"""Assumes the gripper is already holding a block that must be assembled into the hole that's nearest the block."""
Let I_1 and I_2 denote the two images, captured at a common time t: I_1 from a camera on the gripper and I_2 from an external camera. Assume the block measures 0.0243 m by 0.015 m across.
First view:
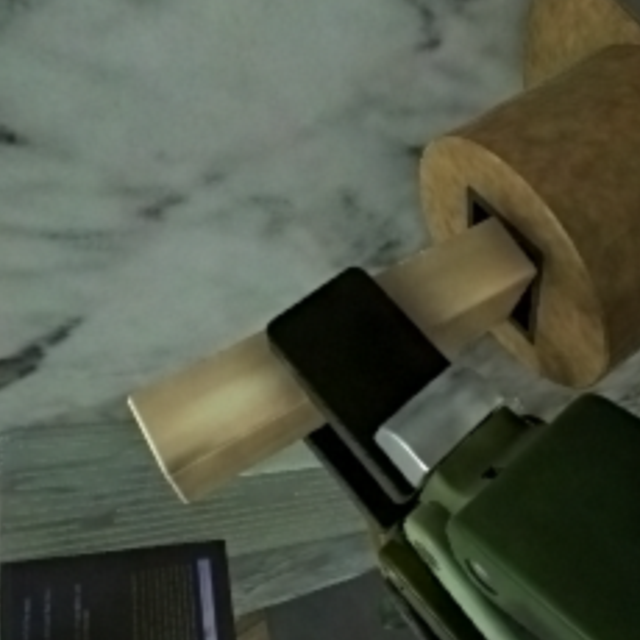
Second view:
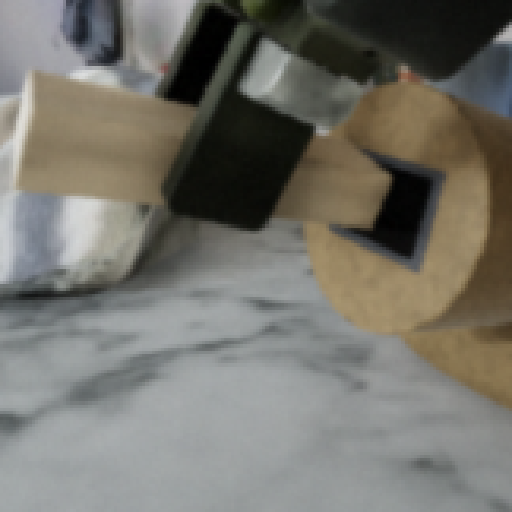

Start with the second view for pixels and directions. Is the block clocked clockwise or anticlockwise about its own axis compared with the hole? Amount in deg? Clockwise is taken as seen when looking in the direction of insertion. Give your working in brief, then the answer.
Across its leading end, its midline runs from [350, 207] to [370, 157]
Matched to the hole, that would run from [353, 210] to [367, 155]
So it's rolled about 13° clockwise
=> clockwise, 13°

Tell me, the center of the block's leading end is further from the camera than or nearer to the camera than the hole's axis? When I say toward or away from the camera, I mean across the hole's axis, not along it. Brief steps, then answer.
The second view: leading end at [360, 182], hole at [380, 203]
The first view: leading end at [501, 270], hole at [501, 269]
Let g be the gap along the axis, d the offset away from the second view's camera, and s the offset downward in the second view
s ≈ -4.5 mm
In the second view it looks 6.2 mm out along the axis: 0.7 g + 0.72 d + 0.02 s = 6.2
In the first view it looks 0.2 mm out along the axis: 0.92 g - 0.31 d + 0.24 s = 0.2
Solving: g = 3.3 mm, d = 5.6 mm
=> further

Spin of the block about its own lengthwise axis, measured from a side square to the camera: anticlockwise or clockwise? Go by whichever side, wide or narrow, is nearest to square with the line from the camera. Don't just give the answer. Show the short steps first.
Across its leading end, its midline runs from [350, 207] to [370, 157]
Square to the camera, that would run from [355, 210] to [365, 155]
So it's rolled about 20° clockwise
=> clockwise

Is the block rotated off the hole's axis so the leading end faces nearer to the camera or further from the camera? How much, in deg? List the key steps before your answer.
Leading end at [360, 182]
50 mm back along its center line: [170, 150]
If it were straight, that would be at [182, 151]
The difference has a component of 13.5 px further from the camera
At about 2.11 px/mm, that's 13.5 / 2.11 = 6.4 mm
Its rear end leans asin(6.4 / 50) = 7° that way, so its leading end points nearer to the camera
=> nearer, 7°

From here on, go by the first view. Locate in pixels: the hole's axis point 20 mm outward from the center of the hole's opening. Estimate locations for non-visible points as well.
[431, 315]

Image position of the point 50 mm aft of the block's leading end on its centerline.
[296, 380]

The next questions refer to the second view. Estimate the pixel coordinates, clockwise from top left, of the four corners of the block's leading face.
[348, 140], [395, 177], [372, 230], [330, 187]

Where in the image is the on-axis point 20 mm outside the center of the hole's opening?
[322, 195]

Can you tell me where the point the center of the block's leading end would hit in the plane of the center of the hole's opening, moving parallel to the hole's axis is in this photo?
[369, 184]

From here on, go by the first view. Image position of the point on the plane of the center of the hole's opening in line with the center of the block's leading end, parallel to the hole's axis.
[513, 263]
